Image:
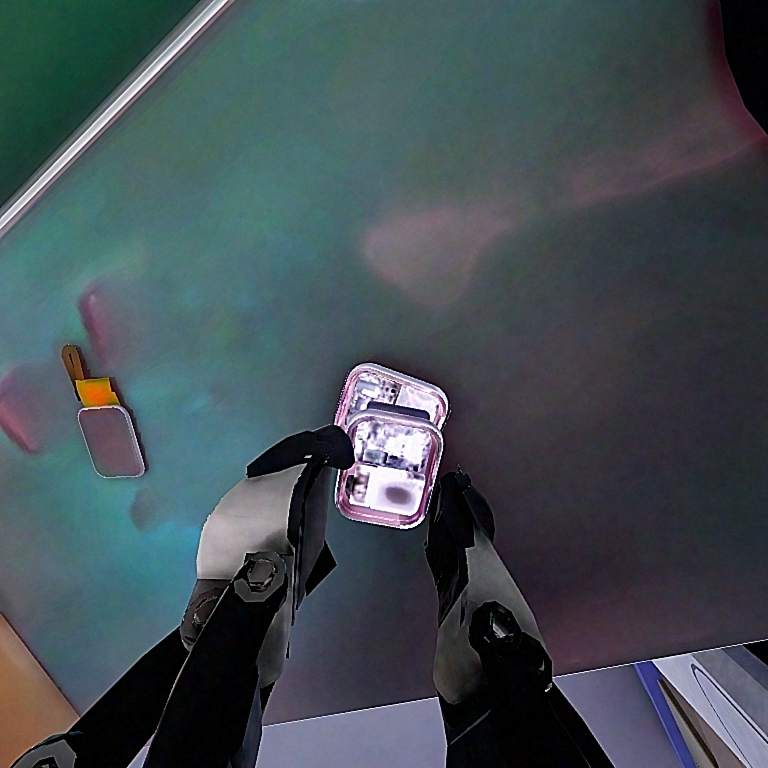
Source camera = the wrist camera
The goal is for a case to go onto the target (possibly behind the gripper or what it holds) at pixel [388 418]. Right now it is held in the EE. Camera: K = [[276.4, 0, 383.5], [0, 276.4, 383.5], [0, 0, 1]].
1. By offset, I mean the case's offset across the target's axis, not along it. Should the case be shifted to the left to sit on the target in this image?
Yes

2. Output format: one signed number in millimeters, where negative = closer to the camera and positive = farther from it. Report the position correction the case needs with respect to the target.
-16

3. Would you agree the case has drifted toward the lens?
No

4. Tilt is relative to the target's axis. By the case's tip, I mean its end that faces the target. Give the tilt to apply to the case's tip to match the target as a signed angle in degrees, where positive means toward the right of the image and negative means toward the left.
+8°
